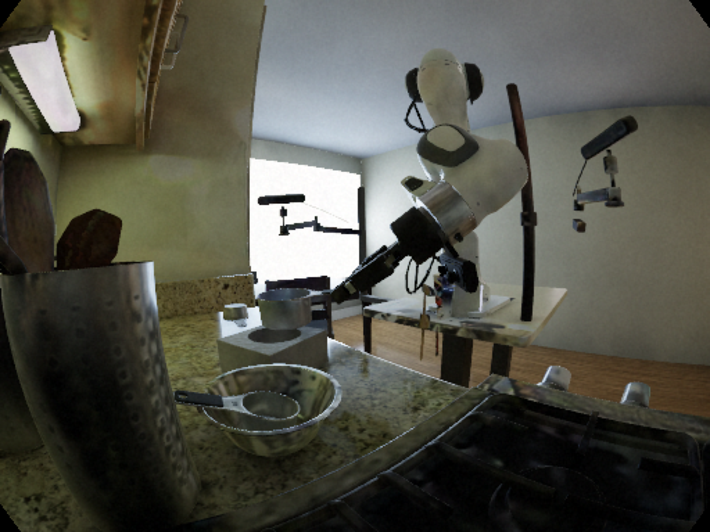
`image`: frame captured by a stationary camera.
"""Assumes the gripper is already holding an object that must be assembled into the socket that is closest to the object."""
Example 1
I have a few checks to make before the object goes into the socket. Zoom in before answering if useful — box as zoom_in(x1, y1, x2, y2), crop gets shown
zoom_in(210, 240, 360, 390)
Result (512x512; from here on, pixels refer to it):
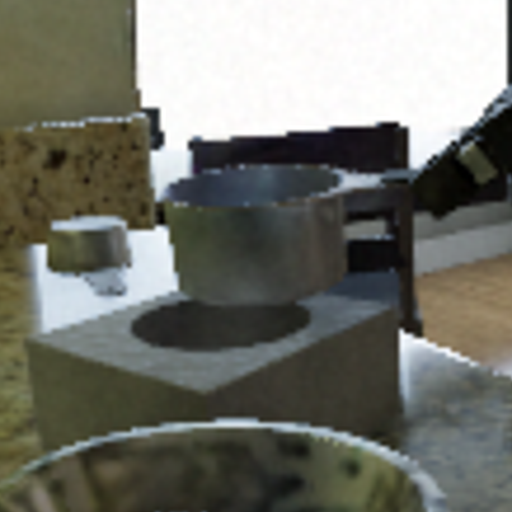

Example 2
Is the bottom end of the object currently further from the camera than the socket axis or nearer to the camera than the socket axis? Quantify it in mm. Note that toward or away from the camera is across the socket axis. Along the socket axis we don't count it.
Can't tell exactly from this view: somewhere between 7 mm further and 37 mm further. I'd look again from closer, or from another side.

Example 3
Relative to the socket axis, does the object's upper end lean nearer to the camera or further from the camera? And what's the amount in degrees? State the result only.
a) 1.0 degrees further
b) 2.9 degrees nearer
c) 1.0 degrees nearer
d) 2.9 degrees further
b

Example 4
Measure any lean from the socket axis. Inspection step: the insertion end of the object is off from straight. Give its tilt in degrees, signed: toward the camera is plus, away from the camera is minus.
-2.9°

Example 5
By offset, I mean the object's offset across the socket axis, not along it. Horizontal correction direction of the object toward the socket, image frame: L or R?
L

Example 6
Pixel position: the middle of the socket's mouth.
(220, 320)

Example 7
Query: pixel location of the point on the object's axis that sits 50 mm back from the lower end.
(252, 176)

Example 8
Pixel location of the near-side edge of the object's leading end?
(266, 307)

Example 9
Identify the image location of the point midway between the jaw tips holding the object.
(427, 195)

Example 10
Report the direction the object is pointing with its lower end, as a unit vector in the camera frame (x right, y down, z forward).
[0.04, 0.99, 0.13]

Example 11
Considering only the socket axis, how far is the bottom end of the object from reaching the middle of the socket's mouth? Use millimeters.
14 mm

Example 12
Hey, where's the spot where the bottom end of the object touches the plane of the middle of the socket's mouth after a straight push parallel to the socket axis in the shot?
(263, 307)

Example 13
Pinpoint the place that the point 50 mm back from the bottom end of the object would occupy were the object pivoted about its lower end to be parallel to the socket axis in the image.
(254, 174)

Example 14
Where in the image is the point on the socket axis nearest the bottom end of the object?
(218, 292)
